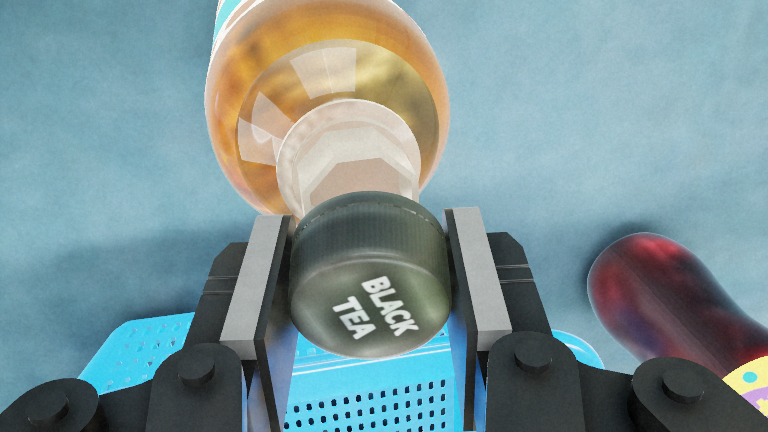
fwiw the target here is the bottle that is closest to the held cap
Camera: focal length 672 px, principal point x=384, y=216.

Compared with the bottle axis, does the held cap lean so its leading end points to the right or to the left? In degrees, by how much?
right, 12.3 deg
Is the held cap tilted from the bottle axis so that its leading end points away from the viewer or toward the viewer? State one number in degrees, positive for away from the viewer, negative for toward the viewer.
-10.6
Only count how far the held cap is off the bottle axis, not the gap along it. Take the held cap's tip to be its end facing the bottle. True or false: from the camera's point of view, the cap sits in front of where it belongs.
False
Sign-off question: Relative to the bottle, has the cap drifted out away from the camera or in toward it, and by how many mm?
Out away from the camera, 6.1 mm
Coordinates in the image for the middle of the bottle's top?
x=362, y=206
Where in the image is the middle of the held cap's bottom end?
x=369, y=249
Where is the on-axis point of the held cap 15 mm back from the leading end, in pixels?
x=370, y=308
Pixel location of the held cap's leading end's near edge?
x=346, y=192
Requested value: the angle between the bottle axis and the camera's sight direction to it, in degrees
28.8 deg
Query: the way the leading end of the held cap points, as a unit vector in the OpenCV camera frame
[-0.03, -0.67, 0.75]
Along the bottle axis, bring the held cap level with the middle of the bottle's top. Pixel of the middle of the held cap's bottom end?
x=364, y=233
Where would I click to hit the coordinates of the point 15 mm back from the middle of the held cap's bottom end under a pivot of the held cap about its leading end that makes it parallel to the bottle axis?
x=383, y=292
